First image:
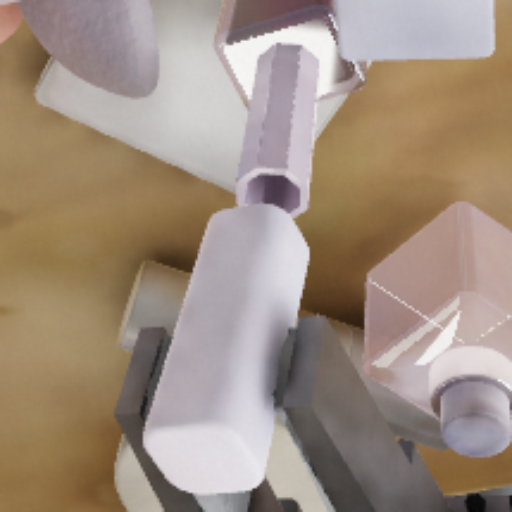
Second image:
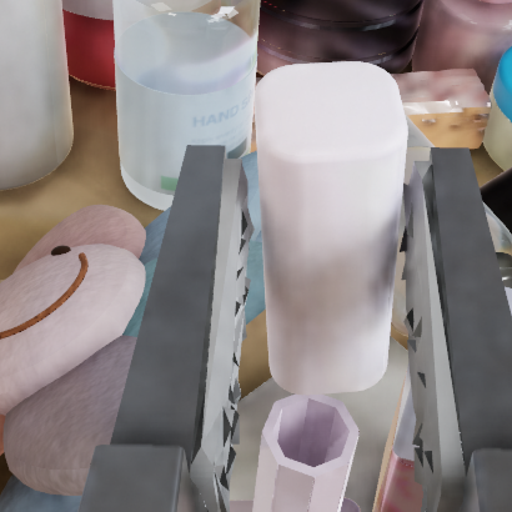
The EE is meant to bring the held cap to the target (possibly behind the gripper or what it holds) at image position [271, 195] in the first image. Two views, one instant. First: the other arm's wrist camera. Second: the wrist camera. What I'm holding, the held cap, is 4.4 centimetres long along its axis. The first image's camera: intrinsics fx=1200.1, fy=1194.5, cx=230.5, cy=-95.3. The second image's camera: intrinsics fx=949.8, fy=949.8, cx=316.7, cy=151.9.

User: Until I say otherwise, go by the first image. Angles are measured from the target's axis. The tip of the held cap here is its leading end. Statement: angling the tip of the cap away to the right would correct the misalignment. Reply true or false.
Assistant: false
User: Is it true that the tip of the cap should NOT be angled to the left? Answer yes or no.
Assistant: no
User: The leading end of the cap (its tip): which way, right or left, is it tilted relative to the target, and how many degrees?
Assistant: Right, 5°
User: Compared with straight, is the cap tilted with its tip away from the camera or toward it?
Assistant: It's tilted with its tip toward the camera.
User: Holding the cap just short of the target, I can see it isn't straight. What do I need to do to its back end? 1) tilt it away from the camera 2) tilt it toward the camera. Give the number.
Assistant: 2
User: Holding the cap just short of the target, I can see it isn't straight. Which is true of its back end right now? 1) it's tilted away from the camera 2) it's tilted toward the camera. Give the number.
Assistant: 1
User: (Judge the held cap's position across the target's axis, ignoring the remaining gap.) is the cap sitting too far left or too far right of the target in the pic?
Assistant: too far left
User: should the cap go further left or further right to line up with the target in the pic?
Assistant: further right
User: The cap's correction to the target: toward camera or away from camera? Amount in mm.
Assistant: Away from camera, 4.0 mm.
